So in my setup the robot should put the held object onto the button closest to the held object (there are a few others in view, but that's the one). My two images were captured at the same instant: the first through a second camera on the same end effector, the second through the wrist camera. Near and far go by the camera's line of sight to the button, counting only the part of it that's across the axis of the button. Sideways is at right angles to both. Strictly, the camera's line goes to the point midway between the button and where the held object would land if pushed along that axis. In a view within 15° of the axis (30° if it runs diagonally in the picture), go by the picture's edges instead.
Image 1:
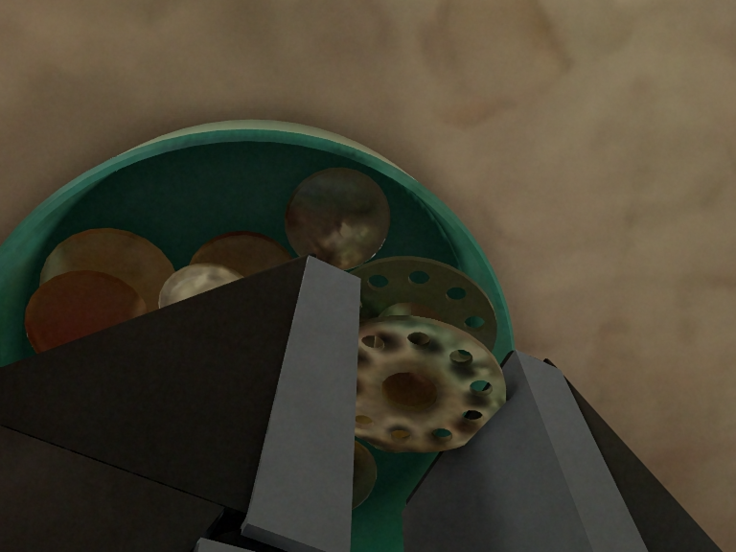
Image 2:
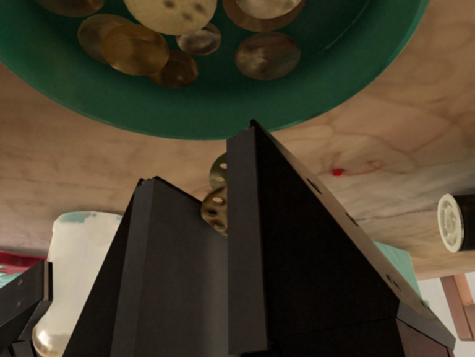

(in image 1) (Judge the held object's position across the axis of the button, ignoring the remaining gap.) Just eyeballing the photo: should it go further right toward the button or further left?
It should go further left.
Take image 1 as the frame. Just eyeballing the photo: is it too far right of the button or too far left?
It's too far right.
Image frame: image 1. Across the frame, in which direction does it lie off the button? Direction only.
right
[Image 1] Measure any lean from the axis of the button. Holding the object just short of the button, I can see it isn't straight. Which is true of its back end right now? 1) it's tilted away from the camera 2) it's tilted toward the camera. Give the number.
1
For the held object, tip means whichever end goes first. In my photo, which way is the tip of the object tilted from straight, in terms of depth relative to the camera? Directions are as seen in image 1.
Toward the camera
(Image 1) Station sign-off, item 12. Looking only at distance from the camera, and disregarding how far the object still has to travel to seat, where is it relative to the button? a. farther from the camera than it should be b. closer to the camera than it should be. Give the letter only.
a
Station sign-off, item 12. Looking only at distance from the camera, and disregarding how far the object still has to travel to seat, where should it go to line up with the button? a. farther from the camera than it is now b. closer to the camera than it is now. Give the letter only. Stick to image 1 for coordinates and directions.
b
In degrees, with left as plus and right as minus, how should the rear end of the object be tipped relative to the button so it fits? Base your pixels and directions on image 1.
-21°
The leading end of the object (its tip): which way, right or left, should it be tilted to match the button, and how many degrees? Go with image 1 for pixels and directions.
Left, 21°
